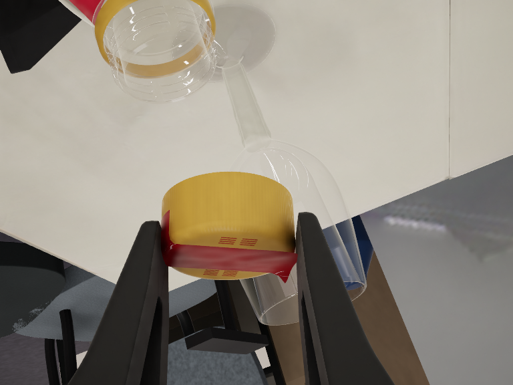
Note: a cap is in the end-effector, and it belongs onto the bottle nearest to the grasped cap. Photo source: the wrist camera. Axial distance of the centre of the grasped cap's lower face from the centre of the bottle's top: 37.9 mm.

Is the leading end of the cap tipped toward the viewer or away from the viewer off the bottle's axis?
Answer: Away

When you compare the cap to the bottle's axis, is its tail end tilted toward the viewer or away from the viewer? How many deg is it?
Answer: Toward, 3°

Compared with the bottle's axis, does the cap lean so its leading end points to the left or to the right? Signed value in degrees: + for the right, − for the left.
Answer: +14

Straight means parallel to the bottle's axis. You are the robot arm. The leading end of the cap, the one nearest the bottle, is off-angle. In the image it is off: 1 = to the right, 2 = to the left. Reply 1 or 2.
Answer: 1

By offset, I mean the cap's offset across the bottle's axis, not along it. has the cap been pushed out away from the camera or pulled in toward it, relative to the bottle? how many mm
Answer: pushed out away from the camera, 4.5 mm

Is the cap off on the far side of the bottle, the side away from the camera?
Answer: Yes

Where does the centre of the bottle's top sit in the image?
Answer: (168, 72)

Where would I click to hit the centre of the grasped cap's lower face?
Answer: (227, 205)

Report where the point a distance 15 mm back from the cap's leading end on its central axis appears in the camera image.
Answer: (229, 267)

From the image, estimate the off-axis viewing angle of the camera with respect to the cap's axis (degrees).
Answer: 62°

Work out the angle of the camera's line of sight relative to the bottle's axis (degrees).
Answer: 50°

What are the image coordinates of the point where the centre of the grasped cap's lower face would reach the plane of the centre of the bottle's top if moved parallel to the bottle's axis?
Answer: (190, 78)

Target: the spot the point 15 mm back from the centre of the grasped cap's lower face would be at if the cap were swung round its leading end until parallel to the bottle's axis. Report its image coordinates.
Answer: (245, 265)

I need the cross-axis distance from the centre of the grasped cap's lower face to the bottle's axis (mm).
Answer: 6.6 mm

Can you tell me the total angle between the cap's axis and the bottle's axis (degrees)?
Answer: 14°
